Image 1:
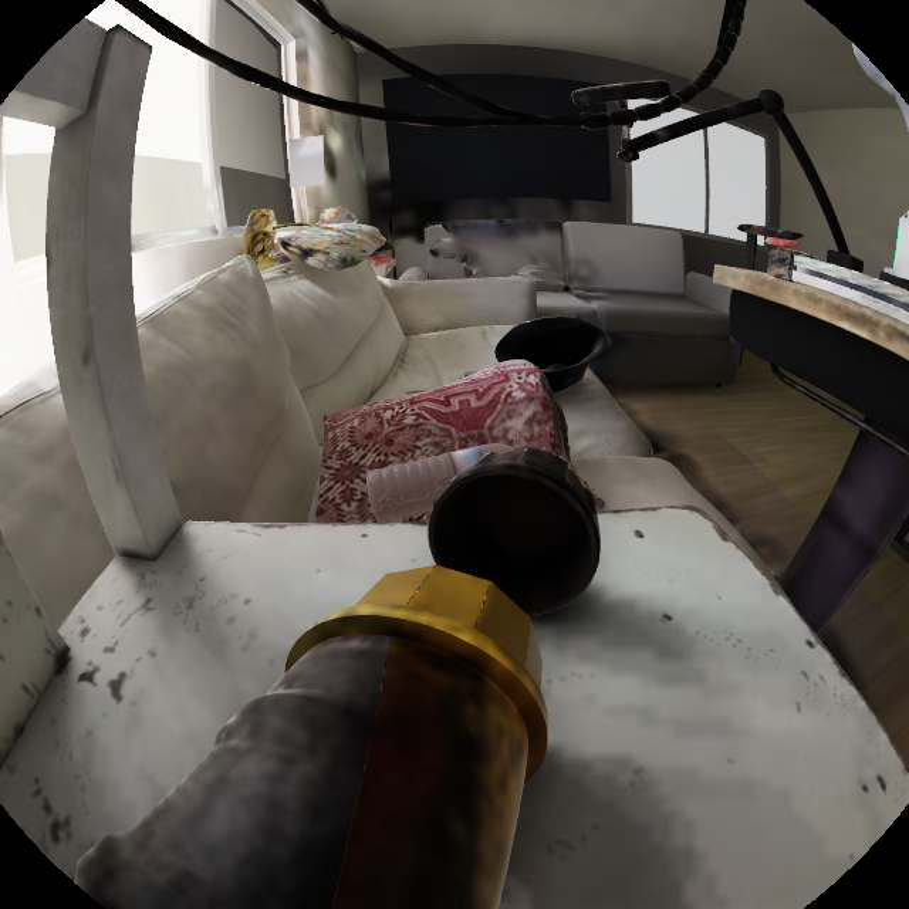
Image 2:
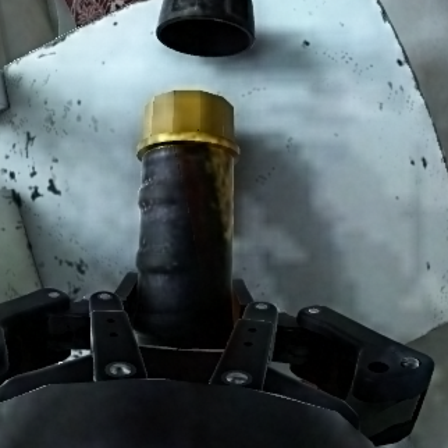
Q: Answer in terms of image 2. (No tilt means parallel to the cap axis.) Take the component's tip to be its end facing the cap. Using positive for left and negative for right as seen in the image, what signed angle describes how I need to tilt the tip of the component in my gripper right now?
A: -4°
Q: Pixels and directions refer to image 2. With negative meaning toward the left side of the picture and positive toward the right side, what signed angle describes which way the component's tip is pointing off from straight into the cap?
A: -4°
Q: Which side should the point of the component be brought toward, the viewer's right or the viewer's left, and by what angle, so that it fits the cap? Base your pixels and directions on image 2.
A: The viewer's right, 4°
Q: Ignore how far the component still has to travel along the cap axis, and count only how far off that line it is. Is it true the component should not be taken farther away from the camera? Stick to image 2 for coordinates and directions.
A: Yes
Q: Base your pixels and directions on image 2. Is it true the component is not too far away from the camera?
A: No
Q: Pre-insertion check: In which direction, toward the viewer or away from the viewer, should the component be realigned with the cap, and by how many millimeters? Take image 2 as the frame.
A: Toward the viewer, 9 mm
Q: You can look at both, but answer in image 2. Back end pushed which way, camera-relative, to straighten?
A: Away from the camera.
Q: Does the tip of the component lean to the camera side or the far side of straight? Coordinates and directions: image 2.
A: It leans to the far side, by 14°.
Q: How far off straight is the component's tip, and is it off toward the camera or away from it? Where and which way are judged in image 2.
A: 14°, away from the camera
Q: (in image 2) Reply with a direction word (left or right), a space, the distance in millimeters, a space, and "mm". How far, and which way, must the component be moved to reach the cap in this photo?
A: right 5 mm
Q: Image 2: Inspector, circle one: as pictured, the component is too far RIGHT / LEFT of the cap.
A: Left
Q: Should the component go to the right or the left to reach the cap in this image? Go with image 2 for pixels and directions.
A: The right
